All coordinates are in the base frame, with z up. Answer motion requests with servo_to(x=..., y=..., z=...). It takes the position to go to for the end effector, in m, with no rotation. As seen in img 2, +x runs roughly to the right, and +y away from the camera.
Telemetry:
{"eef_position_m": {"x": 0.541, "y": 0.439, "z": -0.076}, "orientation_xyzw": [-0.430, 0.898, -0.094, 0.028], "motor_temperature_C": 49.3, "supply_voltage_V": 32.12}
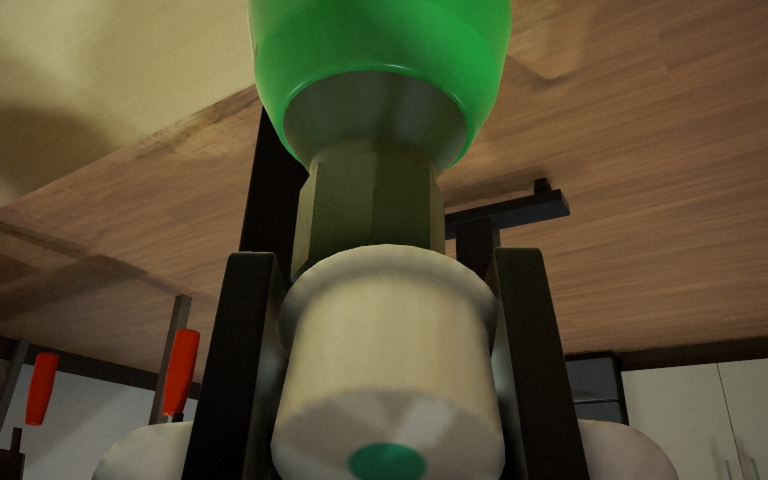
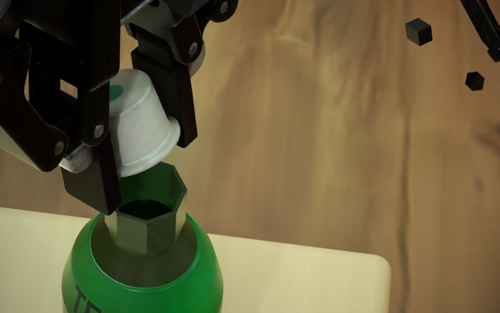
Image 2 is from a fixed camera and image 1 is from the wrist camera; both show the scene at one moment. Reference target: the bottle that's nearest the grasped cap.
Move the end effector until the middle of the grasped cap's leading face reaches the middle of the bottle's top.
servo_to(x=0.546, y=0.429, z=-0.088)
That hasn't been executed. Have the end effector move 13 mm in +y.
servo_to(x=0.541, y=0.452, z=-0.076)
